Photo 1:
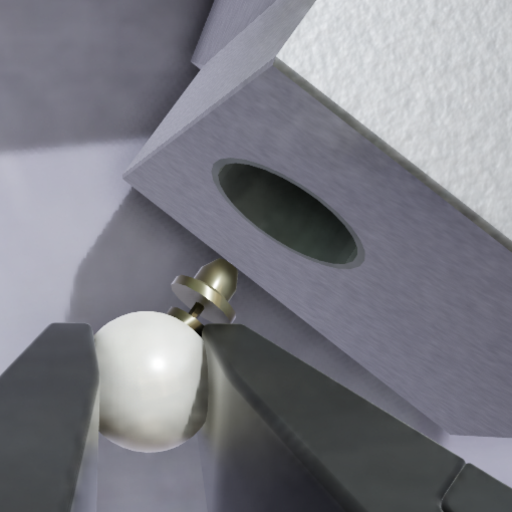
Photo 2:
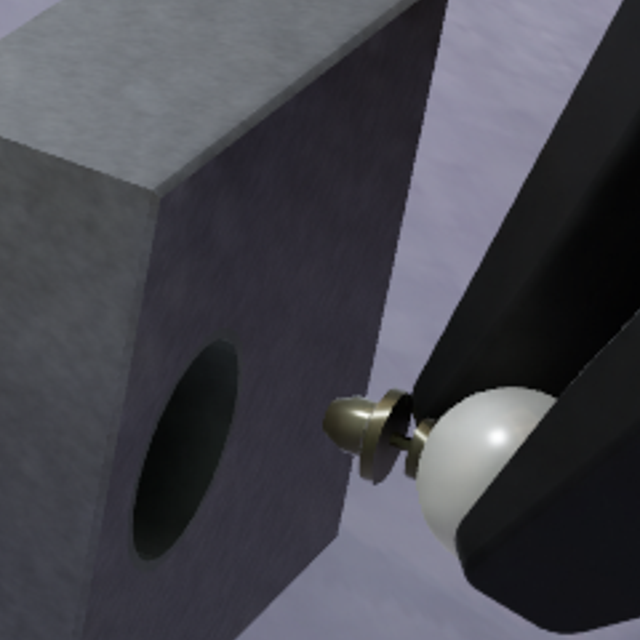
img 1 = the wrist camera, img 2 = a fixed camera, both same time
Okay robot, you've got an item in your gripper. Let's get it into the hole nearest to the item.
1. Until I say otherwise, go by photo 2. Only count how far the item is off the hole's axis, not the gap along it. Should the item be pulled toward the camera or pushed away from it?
pushed

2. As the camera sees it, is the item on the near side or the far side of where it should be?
the near side

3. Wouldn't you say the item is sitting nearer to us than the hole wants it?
Yes

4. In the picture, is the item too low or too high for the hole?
It's too high in the picture.

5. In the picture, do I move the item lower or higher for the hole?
Move it lower in the picture.

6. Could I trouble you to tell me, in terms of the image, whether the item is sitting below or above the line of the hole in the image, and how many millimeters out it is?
Above, 5.8 mm
